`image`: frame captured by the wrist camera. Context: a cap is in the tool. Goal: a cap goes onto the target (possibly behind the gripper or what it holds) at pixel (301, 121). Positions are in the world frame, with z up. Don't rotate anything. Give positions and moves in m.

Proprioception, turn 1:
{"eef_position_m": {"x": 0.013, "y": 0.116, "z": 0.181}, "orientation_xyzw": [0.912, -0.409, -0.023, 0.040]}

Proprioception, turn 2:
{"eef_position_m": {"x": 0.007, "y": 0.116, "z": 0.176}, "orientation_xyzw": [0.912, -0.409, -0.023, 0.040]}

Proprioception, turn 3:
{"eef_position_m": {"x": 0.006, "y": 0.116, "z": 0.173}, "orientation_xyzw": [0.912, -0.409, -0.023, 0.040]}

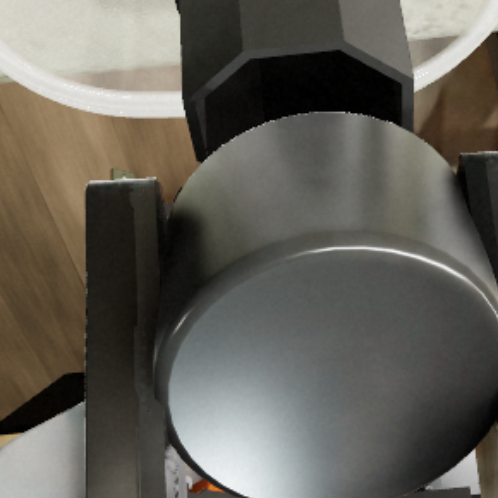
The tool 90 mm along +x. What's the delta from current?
{"x": 0.090, "y": 0.000, "z": 0.000}
